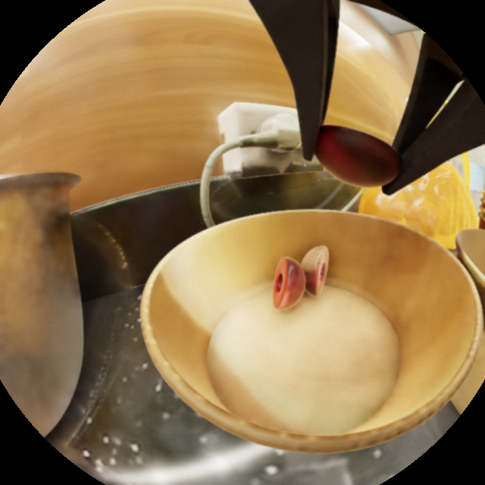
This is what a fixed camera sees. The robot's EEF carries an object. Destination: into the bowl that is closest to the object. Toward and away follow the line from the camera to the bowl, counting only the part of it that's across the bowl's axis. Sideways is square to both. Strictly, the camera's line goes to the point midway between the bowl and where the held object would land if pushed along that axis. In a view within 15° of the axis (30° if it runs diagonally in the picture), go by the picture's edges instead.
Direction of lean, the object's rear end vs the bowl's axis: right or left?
right
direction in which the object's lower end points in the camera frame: [-0.23, 0.88, 0.42]
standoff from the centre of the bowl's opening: 27 mm
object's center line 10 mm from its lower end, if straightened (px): [346, 157]
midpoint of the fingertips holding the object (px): [348, 169]
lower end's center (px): [346, 183]
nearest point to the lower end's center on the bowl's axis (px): [319, 183]
